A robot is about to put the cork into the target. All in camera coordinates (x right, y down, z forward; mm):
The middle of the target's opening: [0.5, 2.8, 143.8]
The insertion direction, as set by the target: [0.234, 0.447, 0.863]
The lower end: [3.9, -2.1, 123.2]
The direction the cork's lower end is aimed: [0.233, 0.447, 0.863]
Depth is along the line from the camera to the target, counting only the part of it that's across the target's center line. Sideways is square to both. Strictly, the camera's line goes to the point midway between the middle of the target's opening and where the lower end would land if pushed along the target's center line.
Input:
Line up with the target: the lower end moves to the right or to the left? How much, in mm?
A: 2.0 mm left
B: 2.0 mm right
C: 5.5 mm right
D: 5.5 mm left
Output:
D
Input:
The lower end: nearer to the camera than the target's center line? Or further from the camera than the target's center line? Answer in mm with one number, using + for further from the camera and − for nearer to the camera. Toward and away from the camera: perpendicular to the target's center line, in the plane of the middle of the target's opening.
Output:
-7.9
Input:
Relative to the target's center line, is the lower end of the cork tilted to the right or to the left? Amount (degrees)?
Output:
0°
